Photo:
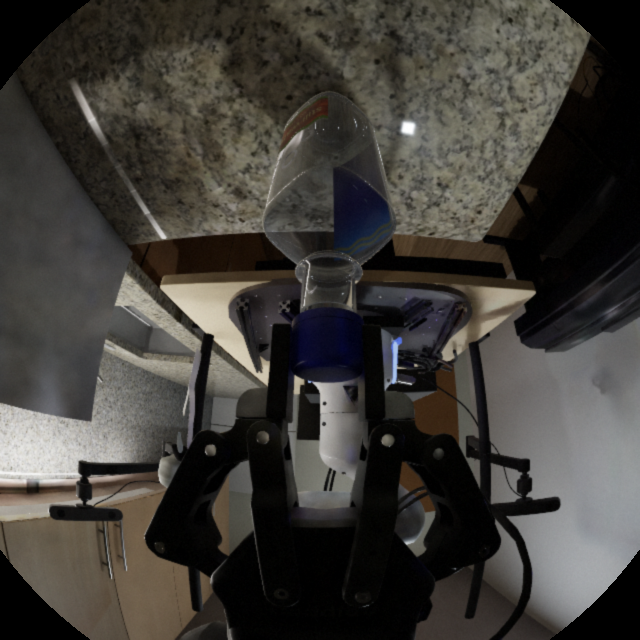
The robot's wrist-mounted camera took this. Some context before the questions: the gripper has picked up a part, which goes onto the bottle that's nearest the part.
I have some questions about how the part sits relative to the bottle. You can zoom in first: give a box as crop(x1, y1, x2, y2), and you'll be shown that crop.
crop(240, 270, 360, 390)
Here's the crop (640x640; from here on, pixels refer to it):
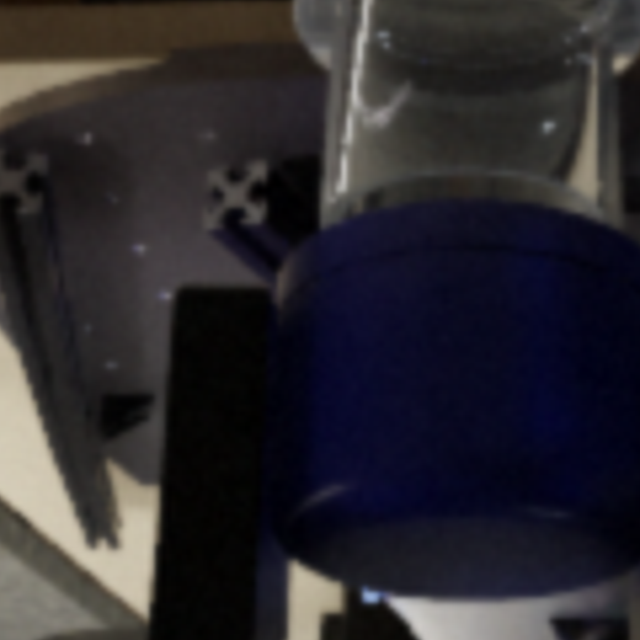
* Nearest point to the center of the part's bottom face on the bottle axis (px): (469, 307)
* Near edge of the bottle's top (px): (471, 161)
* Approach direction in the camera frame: [0.03, -0.92, 0.39]
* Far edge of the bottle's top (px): (470, 289)
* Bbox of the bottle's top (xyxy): [321, 161, 623, 288]
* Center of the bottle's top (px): (471, 231)
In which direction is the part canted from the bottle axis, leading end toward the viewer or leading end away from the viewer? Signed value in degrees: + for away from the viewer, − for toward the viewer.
4
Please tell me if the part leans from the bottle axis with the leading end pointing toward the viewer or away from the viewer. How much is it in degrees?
4° away
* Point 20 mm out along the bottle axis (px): (467, 463)
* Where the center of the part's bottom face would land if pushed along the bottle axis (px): (471, 214)
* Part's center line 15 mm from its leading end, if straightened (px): (467, 474)
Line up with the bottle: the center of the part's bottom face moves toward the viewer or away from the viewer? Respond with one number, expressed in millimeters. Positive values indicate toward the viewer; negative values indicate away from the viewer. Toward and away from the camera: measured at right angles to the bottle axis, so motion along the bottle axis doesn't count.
-3
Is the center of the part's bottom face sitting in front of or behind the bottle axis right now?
In front
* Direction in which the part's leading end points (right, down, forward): [0.02, -0.89, 0.46]
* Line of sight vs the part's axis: 64°
